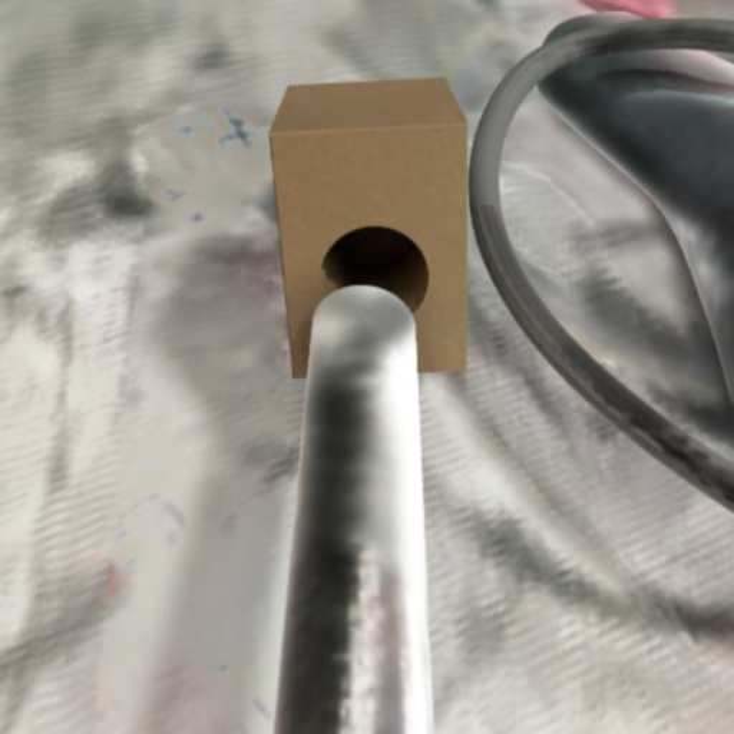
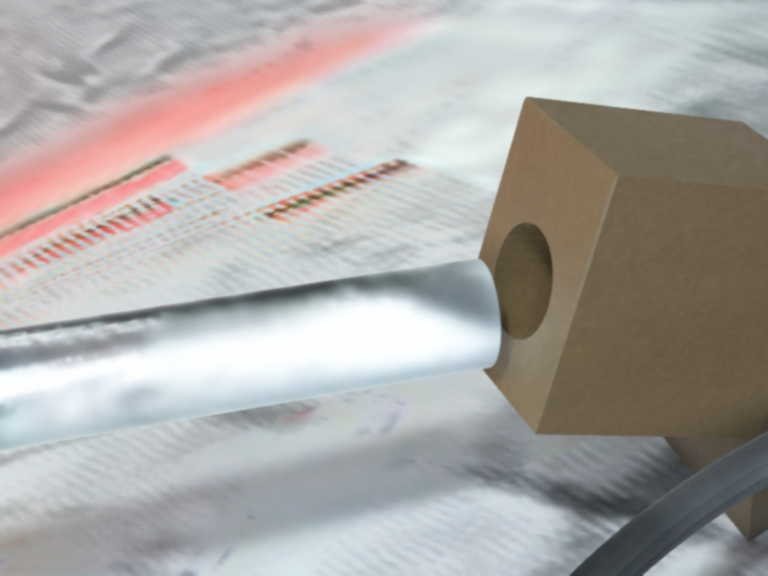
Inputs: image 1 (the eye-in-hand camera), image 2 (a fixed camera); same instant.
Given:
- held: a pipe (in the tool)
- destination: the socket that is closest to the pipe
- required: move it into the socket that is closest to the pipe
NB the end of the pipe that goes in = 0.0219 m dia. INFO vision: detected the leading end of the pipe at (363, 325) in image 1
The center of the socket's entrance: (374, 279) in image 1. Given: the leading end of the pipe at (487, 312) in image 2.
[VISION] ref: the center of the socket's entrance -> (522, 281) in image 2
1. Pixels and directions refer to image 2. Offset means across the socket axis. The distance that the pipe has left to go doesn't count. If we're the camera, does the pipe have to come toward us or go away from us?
toward us
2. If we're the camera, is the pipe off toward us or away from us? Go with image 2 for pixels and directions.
away from us
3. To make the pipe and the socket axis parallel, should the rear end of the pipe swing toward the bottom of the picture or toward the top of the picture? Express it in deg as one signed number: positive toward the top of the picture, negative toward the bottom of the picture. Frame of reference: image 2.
11
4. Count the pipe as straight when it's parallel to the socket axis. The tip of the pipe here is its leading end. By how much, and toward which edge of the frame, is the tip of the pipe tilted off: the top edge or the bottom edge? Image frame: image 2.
11° toward the top edge
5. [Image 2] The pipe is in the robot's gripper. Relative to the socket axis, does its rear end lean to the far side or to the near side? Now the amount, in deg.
8° to the far side
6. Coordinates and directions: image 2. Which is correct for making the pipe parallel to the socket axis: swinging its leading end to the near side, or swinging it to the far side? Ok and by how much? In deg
8° to the far side
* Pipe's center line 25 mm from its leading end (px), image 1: (361, 407)
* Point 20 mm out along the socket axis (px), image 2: (431, 275)
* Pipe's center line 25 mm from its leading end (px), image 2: (367, 331)
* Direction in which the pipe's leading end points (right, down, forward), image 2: [0.94, -0.14, 0.29]
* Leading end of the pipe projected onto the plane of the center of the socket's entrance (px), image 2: (505, 313)
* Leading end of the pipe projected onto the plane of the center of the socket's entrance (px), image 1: (363, 317)
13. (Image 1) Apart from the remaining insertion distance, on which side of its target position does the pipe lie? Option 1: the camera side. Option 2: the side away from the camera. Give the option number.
2
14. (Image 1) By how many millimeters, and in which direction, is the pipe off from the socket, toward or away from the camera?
8.6 mm away from the camera
